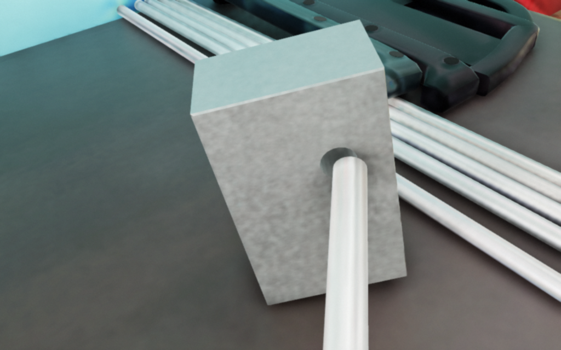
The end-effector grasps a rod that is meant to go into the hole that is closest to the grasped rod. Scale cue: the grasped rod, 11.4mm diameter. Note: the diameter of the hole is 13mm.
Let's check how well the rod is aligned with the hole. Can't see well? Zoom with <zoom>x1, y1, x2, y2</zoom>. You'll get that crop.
<zoom>280, 150, 430, 300</zoom>
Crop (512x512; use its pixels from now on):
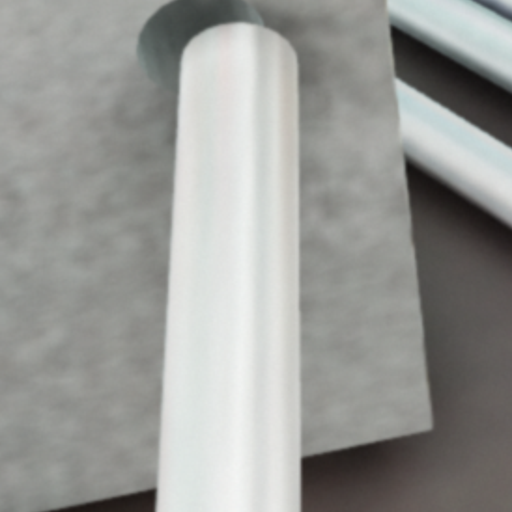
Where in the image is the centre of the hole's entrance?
(201,43)
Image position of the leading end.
(239,63)
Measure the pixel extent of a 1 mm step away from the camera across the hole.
7.6
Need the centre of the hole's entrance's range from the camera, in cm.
18.0 cm
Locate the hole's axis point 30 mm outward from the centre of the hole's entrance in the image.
(259,250)
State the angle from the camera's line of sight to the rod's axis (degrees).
46°
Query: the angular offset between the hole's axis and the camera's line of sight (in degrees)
39°
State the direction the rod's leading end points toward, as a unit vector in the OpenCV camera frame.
[0.11, -0.73, 0.68]
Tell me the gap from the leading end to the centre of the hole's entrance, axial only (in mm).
3.7 mm
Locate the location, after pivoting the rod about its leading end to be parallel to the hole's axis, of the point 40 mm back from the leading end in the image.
(331,363)
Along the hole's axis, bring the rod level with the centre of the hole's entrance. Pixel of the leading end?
(232,40)
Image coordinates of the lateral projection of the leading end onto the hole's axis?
(207,66)
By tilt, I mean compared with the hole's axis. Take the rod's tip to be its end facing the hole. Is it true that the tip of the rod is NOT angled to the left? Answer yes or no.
yes
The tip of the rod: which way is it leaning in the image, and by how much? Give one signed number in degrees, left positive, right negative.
-13°
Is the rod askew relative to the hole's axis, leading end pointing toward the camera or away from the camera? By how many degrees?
toward, 4°
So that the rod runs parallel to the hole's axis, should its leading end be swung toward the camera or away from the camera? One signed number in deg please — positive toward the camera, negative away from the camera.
-4
